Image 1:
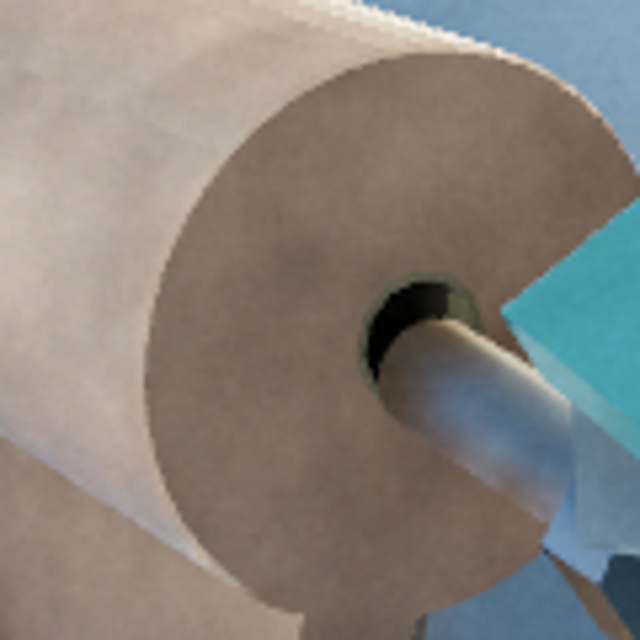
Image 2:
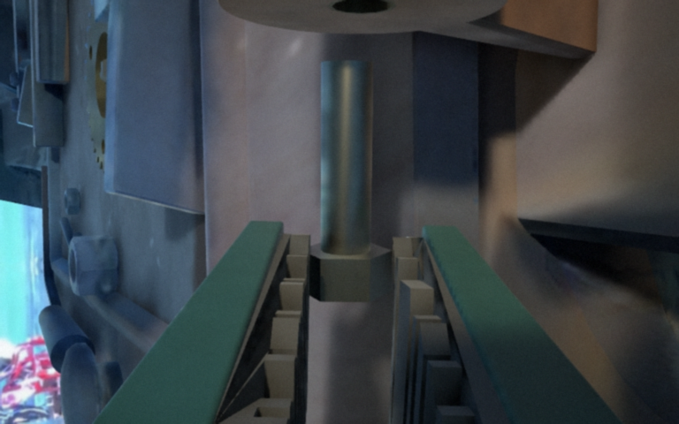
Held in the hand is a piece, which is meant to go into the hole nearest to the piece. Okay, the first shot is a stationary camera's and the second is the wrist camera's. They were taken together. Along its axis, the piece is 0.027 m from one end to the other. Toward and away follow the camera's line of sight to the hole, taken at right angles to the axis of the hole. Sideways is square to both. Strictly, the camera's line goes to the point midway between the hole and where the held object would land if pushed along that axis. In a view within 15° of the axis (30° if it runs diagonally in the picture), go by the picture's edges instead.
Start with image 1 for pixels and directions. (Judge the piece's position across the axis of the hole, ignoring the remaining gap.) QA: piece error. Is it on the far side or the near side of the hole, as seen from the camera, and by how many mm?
Near side, 2.4 mm
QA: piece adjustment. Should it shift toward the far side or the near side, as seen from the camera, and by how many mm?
Far side, 2.4 mm
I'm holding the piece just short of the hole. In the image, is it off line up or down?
down
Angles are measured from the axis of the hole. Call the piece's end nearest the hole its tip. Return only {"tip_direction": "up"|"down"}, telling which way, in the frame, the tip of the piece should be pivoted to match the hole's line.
{"tip_direction": "down"}
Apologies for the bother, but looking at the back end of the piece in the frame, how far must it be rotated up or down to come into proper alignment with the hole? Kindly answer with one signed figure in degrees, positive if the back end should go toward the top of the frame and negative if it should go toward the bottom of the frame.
+3.7°
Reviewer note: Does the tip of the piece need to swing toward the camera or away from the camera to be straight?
The tip needs to swing 2.3° toward the camera.
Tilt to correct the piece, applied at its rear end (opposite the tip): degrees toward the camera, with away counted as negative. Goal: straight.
-2.3°
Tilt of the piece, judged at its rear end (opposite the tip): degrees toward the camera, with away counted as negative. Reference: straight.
2.3°
